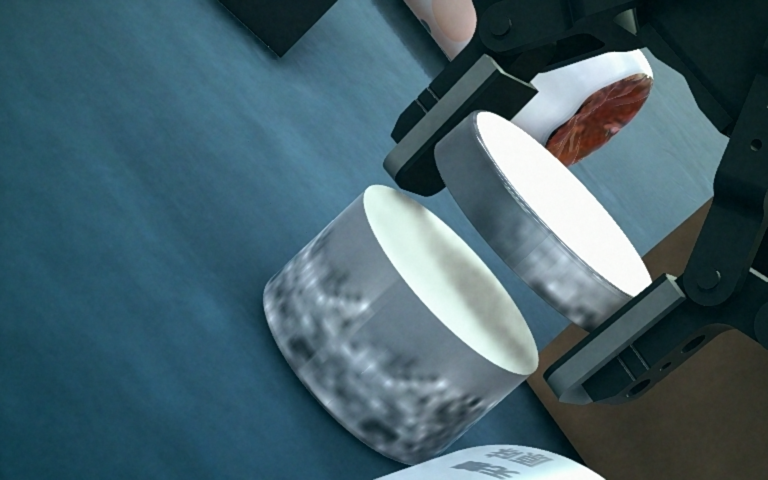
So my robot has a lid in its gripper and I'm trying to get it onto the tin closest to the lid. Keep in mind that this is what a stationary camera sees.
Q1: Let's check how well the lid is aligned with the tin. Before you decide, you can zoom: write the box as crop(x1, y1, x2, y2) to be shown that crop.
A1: crop(300, 40, 740, 480)
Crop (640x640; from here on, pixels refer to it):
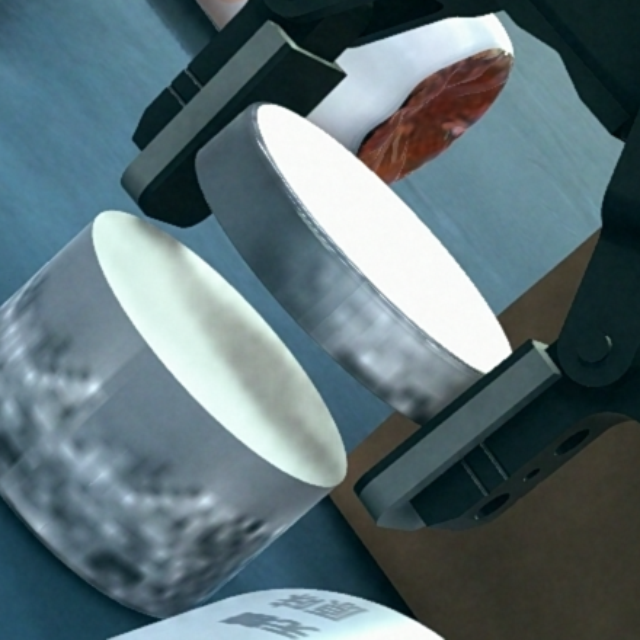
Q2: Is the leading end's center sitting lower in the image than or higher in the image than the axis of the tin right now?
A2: lower
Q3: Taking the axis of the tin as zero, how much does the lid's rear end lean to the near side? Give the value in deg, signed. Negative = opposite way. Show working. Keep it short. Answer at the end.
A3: Leading end at (331, 289)
10 mm back along its center line: (376, 247)
If it were straight, that would be at (377, 248)
The difference has a component of 0.1 px to the far side
At about 1.42 px/mm, that's 0.1 / 1.42 = 0.1 mm
Its rear end leans asin(0.1 / 10) = 1° that way, so its leading end points to the near side
Final answer: -1
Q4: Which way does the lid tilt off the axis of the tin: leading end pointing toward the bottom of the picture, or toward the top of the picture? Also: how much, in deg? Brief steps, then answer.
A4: Leading end at (331, 289)
10 mm back along its center line: (376, 247)
If it were straight, that would be at (377, 248)
The difference has a component of 1.0 px toward the top of the picture
At about 6.3 px/mm, that's 1.0 / 6.3 = 0.2 mm
Its rear end leans asin(0.2 / 10) = 1° that way, so its leading end points toward the bottom of the picture
Final answer: 1° down
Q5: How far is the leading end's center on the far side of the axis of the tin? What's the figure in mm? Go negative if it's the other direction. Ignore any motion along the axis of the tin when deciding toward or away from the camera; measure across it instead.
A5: 2.1
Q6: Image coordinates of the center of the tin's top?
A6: (221, 346)
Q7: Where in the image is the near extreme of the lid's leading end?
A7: (295, 323)
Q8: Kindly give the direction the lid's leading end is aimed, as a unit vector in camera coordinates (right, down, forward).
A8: [-0.69, 0.66, 0.29]
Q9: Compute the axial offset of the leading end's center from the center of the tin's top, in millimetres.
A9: 19.3
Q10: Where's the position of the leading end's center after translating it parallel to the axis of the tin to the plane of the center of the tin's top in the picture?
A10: (245, 366)
